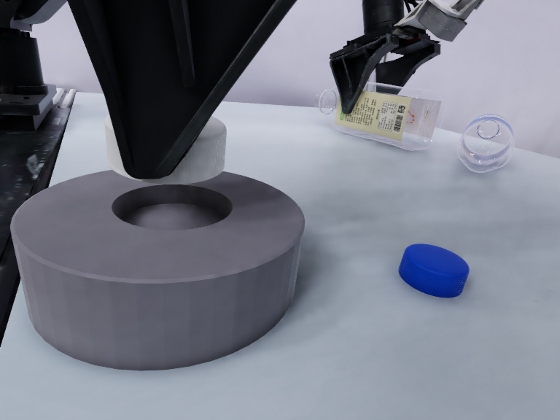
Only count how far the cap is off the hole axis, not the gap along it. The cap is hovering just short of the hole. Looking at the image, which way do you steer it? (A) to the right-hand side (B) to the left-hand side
A

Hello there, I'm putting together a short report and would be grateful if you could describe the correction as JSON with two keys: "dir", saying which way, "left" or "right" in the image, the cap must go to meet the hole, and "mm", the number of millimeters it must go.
{"dir": "right", "mm": 2.2}

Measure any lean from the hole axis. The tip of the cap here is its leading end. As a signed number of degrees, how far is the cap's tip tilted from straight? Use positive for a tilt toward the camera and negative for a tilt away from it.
-5.6°
